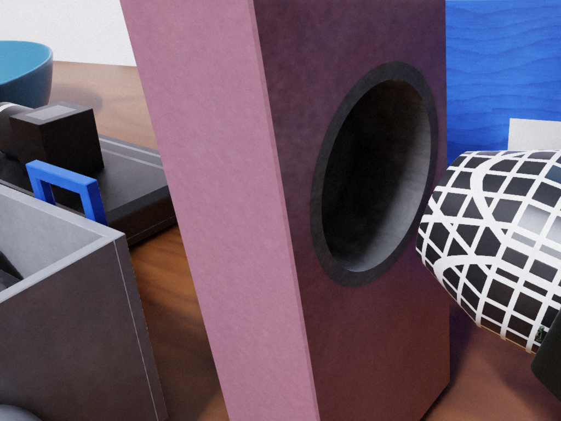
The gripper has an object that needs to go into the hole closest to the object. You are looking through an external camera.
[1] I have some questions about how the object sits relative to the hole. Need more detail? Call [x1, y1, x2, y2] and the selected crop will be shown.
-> [211, 20, 561, 370]
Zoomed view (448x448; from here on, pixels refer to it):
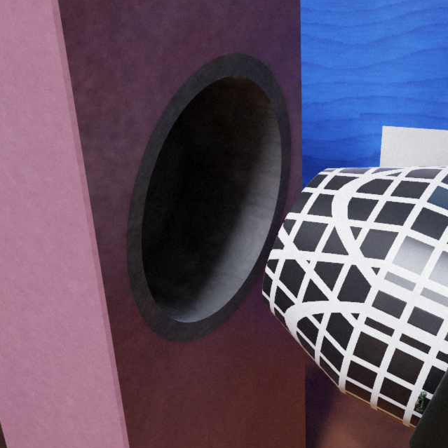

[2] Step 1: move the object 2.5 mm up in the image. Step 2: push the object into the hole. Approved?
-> No. Tilt the object's tail end 9° up in the image and 9° closer to the camera, pivoting on its leading end. Then make that move, and push it straight in.
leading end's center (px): (299, 238)
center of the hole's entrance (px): (218, 202)
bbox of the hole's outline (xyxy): [141, 77, 281, 321]
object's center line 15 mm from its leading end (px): (385, 276)
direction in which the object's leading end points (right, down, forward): [-0.79, -0.40, 0.46]
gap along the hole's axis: 16.6 mm
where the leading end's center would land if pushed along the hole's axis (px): (214, 216)
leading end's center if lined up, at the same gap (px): (303, 223)
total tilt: 13°
